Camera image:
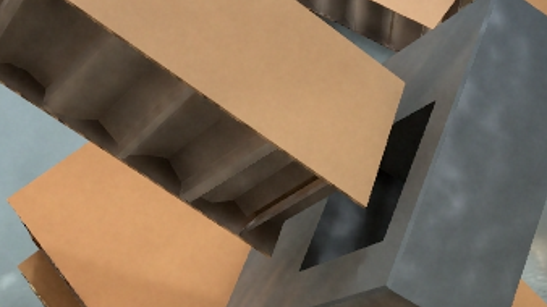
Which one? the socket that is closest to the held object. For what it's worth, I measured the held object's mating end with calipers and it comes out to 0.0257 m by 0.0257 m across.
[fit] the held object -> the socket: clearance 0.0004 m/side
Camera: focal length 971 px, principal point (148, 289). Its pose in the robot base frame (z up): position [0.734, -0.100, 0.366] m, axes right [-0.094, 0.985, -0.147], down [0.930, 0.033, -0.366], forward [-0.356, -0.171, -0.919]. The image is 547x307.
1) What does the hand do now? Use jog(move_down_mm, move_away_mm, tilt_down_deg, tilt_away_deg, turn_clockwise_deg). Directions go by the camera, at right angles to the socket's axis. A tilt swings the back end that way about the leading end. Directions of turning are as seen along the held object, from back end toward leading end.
jog(-0.1, -0.3, 3, 2, 9)

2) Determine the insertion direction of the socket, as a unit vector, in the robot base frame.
[0.27, 0.82, -0.51]

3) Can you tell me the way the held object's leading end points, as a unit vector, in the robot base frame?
[0.29, 0.77, -0.56]

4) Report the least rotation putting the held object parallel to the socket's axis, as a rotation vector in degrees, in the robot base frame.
[4, 0, 2]

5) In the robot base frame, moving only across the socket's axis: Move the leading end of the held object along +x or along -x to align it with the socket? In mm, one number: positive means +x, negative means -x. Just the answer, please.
+0.1

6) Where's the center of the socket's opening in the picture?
(364, 190)

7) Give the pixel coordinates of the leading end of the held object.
(335, 173)

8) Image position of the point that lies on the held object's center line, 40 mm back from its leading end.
(138, 35)

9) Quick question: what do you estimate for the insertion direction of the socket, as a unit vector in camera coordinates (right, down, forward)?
[0.85, 0.47, 0.23]

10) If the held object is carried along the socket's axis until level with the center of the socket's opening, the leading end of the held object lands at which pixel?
(363, 190)

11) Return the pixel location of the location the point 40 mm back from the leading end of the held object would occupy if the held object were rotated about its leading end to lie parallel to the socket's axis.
(129, 47)

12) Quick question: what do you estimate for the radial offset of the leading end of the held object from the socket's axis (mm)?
0.3 mm
